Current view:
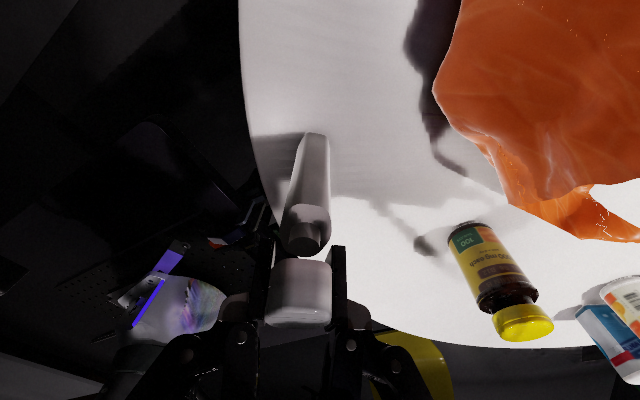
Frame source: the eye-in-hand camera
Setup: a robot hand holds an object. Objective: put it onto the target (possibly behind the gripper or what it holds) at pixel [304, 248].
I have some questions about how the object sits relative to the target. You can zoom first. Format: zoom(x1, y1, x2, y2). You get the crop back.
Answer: zoom(250, 220, 380, 350)
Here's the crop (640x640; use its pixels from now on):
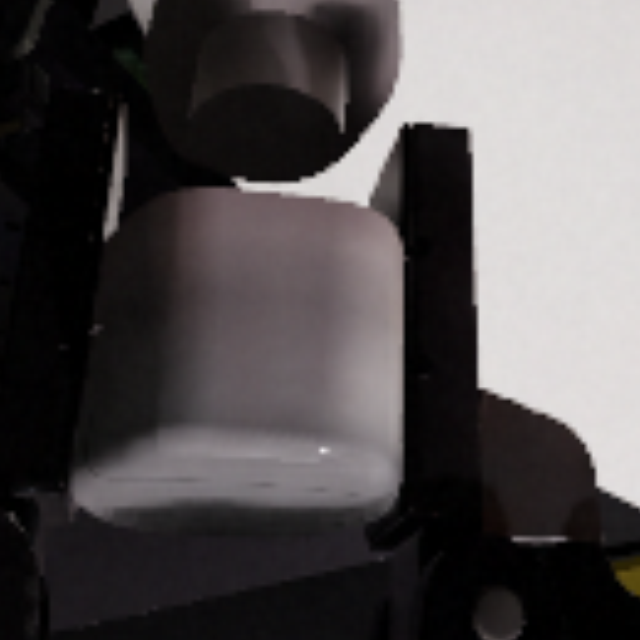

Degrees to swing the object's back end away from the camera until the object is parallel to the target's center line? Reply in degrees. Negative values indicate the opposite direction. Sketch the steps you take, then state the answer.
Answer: If it were straight, the object would be seen about 57° from end-on
It's seen about 72° from end-on
Its back end leans 72 - 57 = 15° away from the camera, so its leading end points toward the camera
So: -15

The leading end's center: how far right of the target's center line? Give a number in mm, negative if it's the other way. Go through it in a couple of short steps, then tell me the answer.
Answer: Leading end at (249, 273), target at (265, 138)
Gap along the axis ≈ 19.0 mm
Pushed straight on, it lands at (262, 127)
Its miss has a component of 4.1 px left
Scale that way ≈ 8.77 px/mm
Offset = 4.1 / 8.77 = 0.5 mm
So: -0.5

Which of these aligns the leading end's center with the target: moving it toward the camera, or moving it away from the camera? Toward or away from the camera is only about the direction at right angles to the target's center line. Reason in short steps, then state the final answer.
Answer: Leading end at (249, 273), target at (265, 138)
Gap along the axis ≈ 19.0 mm
Pushed straight on, it lands at (262, 127)
Its miss has a component of 10.4 px toward the camera
Scale that way ≈ 5.7 px/mm
Offset = 10.4 / 5.7 = 1.8 mm
So: Away

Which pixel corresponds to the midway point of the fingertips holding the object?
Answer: (258, 141)

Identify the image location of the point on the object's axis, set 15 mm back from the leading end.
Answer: (237, 431)

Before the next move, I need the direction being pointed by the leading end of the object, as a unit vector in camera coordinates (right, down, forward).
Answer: [0.03, -0.81, 0.58]

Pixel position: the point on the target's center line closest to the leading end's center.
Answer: (253, 283)

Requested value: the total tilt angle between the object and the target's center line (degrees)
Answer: 15

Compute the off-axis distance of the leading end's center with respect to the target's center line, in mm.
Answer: 1.9
